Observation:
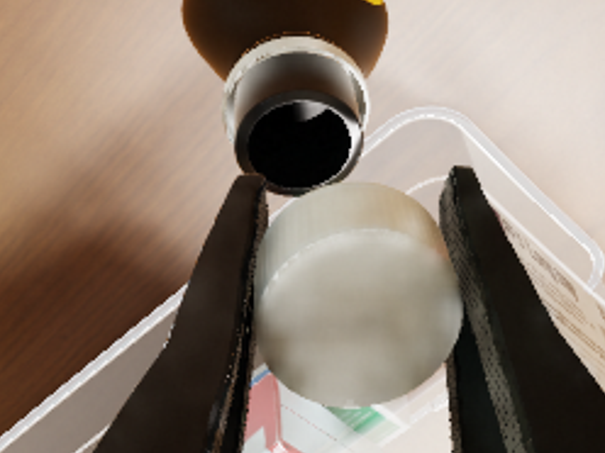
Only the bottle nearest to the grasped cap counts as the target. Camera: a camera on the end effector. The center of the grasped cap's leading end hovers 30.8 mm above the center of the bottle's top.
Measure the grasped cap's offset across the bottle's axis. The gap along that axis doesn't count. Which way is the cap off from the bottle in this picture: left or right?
right

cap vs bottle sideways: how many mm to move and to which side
6.2 mm, left

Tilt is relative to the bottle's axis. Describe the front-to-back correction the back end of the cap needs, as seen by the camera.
Leaning away from the camera

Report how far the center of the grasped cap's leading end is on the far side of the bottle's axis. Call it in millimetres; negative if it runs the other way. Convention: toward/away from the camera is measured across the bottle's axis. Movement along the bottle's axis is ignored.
3.5

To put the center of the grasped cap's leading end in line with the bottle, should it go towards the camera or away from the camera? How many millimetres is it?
Towards, 3.5 mm

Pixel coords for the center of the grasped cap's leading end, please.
[351, 269]

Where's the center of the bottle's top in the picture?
[299, 146]

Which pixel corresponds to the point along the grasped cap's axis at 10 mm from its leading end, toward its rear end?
[358, 307]

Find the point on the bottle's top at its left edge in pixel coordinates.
[233, 155]

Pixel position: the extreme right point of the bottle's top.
[365, 137]

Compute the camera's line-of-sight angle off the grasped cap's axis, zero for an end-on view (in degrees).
32 degrees

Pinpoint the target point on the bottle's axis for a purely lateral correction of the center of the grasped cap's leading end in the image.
[310, 258]

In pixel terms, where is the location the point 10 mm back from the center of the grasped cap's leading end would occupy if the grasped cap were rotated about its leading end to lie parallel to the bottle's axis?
[359, 317]

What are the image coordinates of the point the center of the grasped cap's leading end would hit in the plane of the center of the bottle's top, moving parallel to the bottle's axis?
[333, 156]
